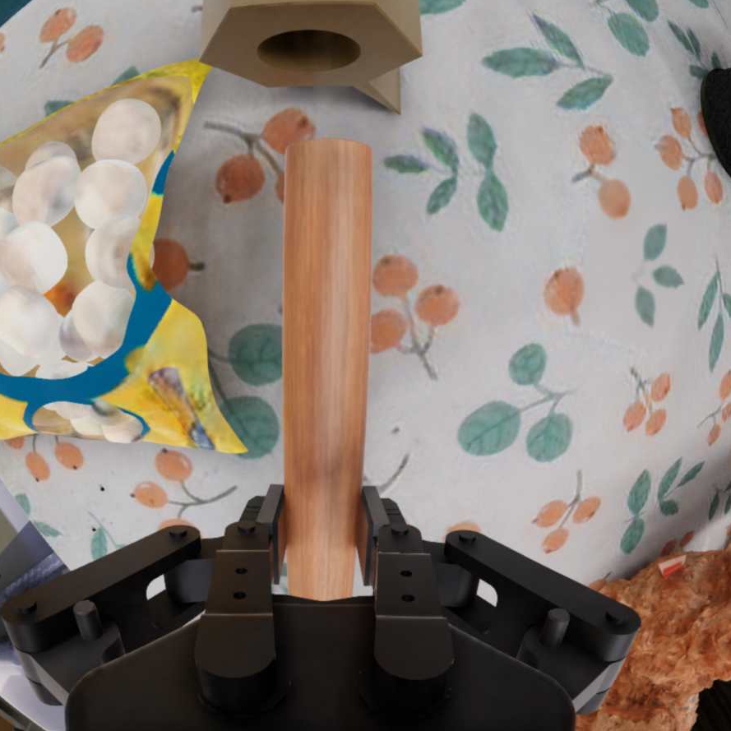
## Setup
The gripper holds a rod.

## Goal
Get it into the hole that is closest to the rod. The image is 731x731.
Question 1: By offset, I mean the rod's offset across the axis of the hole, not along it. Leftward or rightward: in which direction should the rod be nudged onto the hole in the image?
Leftward
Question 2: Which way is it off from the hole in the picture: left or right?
Right
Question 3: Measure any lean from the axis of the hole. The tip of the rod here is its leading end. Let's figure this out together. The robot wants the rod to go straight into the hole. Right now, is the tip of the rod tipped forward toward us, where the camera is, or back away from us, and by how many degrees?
Back away from us, 2 degrees.
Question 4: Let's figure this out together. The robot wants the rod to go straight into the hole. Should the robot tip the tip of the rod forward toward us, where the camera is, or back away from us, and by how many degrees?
Forward toward us, 2 degrees.
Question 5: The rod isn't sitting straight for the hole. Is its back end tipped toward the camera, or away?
Toward
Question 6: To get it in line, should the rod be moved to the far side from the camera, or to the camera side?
To the camera side, 2.5 mm.
